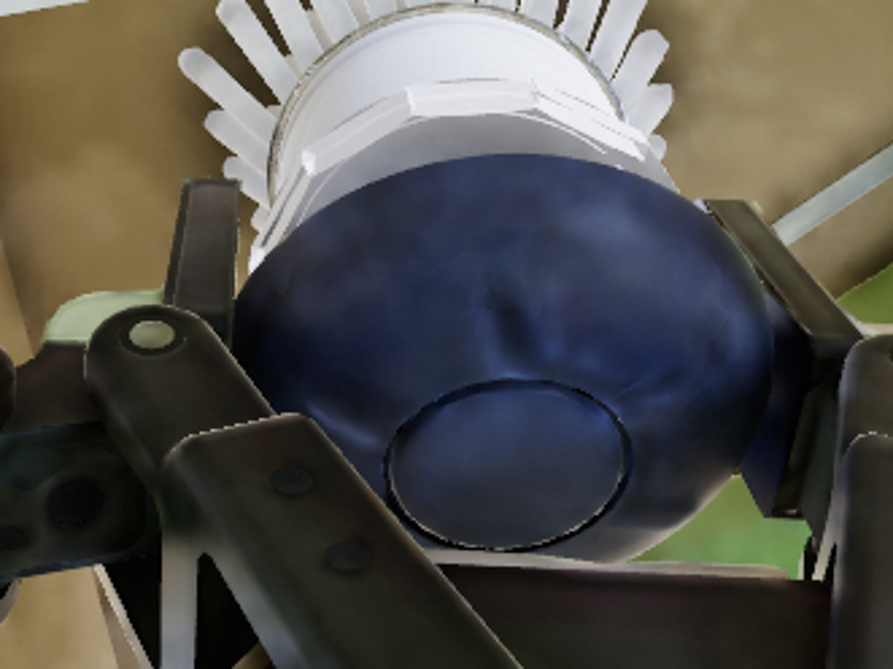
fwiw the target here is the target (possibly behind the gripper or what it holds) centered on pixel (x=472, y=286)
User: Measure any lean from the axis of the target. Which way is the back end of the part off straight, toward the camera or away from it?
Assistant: Away from the camera, by 14°.
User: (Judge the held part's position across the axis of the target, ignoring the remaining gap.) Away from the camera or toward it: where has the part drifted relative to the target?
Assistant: Away from it
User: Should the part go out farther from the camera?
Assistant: No
